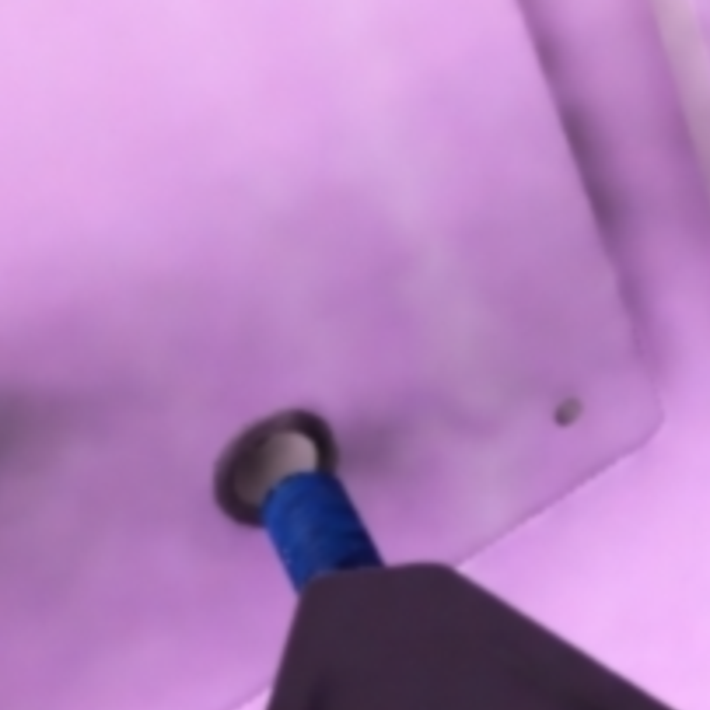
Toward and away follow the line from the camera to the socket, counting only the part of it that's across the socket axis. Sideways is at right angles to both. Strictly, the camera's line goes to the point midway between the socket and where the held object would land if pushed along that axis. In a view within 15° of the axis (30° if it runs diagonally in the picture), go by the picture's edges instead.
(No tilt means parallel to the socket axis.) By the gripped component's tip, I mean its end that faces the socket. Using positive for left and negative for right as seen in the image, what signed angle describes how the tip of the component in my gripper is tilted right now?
-6°

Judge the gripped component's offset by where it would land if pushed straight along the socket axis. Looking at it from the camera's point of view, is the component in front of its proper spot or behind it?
front

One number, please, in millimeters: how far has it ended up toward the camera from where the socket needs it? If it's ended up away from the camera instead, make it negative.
+2 mm

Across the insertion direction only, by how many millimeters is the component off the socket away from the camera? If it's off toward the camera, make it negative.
-2 mm
